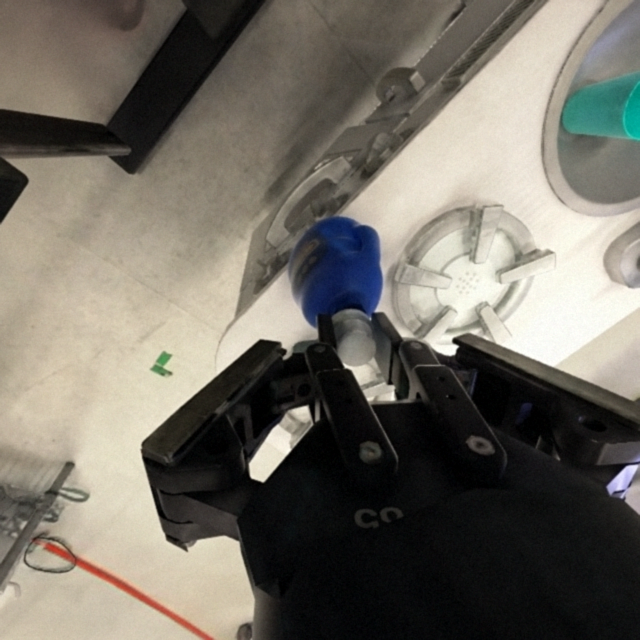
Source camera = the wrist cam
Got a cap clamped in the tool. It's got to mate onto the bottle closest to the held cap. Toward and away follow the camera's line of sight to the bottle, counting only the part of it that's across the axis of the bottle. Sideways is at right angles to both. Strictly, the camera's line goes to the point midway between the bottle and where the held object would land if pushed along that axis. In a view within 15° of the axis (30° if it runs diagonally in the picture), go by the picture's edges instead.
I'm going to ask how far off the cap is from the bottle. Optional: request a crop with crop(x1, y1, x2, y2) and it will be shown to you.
crop(310, 290, 410, 390)
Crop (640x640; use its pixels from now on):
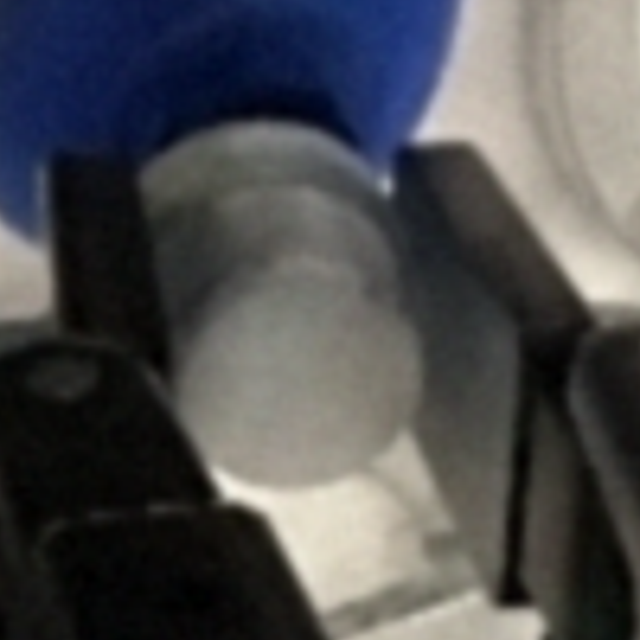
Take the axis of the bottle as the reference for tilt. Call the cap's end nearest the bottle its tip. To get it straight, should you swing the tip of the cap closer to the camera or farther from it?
closer
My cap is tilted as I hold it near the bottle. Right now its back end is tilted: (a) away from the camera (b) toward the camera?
b
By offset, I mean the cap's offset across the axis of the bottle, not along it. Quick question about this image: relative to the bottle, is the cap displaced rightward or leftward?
It's displaced leftward.
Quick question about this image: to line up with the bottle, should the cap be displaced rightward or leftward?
It should be displaced rightward.
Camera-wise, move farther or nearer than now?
Nearer
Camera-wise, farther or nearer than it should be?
Farther
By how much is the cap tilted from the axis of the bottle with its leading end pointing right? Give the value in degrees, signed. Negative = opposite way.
+1
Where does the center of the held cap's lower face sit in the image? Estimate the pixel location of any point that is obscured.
(251, 252)
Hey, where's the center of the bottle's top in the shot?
(254, 179)
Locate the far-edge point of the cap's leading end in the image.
(300, 369)
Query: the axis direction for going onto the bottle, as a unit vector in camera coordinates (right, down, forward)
[-0.13, -0.48, 0.87]
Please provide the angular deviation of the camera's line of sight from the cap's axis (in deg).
27
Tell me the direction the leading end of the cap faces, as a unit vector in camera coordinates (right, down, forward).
[-0.08, -0.40, 0.91]
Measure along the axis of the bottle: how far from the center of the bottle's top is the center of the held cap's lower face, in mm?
4.7 mm
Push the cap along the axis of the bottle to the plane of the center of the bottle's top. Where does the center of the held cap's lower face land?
(239, 224)
